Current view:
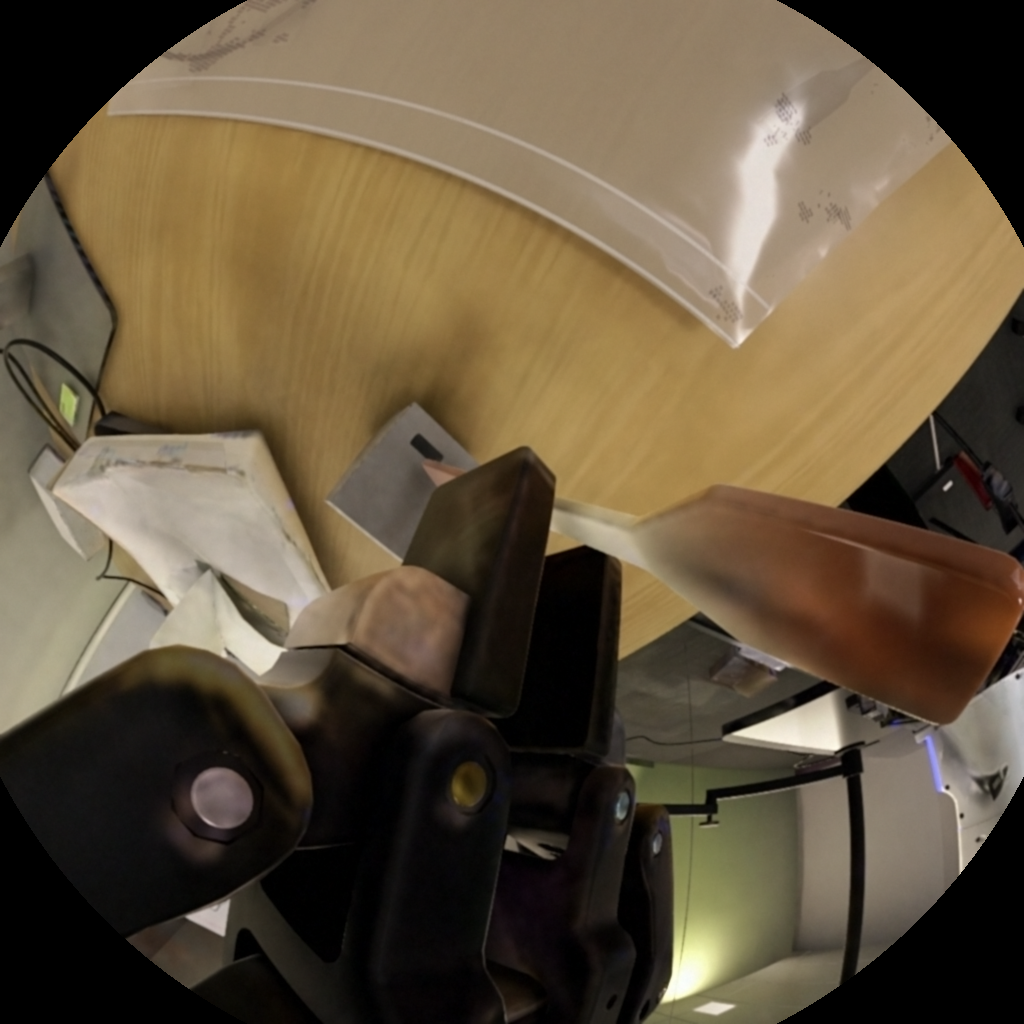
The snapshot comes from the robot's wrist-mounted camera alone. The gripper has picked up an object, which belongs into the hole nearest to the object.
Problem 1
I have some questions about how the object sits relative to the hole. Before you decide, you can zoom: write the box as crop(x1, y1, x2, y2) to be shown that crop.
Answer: crop(340, 420, 470, 550)
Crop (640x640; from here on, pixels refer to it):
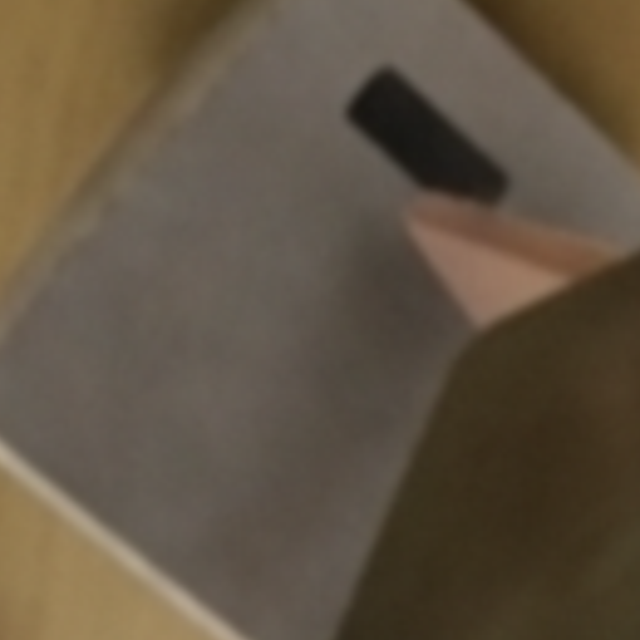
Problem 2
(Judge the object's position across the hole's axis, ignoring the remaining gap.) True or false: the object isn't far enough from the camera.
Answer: True
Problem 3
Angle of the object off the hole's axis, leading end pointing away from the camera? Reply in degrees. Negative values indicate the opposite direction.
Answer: 6
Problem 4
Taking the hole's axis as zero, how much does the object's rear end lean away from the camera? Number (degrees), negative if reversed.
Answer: -6
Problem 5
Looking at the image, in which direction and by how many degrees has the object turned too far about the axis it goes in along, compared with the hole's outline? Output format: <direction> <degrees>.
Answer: clockwise 11
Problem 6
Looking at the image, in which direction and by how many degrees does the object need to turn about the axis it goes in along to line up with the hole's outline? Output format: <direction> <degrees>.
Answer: counterclockwise 11
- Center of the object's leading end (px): x=453, y=262
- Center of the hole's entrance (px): x=428, y=147
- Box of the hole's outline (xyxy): [338, 58, 516, 235]
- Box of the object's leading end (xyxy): [402, 196, 504, 327]
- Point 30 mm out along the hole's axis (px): x=578, y=100
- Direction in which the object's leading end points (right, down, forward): [-0.45, -0.18, 0.88]
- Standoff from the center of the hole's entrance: 8.1 mm
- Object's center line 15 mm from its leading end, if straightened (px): x=528, y=251
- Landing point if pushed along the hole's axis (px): x=419, y=267
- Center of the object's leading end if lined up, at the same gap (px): x=463, y=136
